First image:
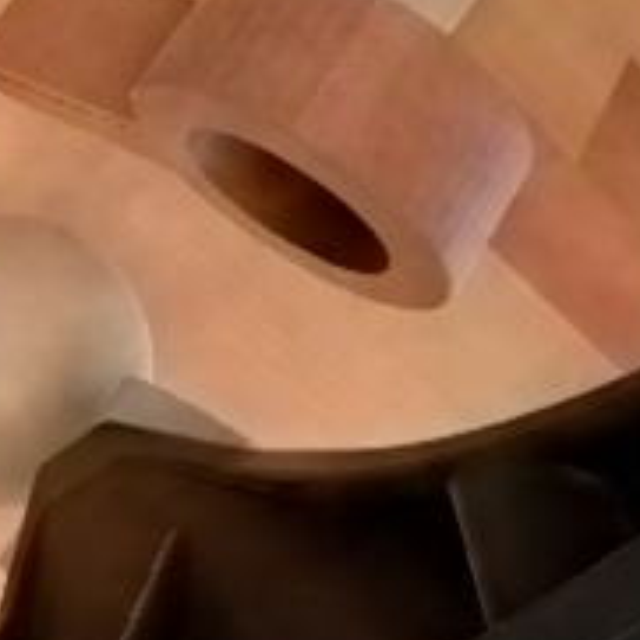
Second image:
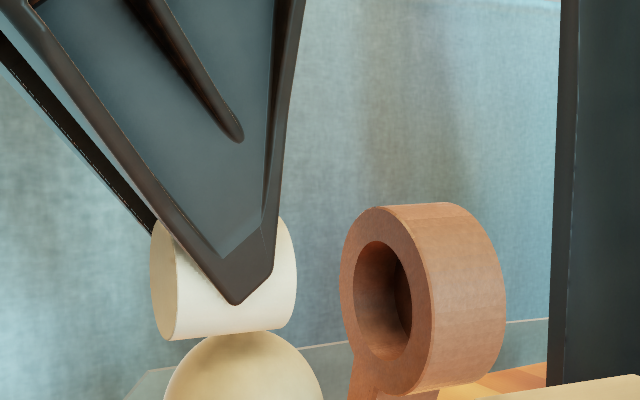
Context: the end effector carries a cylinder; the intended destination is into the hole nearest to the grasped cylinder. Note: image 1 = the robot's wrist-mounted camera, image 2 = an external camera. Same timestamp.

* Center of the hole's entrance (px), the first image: (286, 204)
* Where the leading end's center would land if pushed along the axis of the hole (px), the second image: (387, 259)
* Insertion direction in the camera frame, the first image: [0.56, -0.76, 0.33]
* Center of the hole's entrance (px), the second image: (380, 300)
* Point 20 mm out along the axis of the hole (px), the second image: (313, 308)
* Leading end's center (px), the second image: (275, 270)
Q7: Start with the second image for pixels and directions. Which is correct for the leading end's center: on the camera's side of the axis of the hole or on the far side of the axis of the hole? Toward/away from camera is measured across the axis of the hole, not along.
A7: Camera's side
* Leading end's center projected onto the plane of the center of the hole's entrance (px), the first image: (358, 231)
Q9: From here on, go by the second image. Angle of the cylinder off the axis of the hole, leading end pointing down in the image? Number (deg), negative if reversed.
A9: 1
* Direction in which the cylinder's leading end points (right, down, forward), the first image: [0.55, -0.76, 0.35]
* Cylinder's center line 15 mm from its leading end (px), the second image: (216, 274)
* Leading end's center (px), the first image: (221, 440)
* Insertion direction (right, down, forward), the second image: [0.91, -0.05, 0.42]
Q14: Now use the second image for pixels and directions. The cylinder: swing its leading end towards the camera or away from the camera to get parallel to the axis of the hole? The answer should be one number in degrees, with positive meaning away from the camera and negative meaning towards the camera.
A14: 0
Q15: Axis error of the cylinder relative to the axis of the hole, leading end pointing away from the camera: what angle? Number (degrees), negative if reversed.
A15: 0
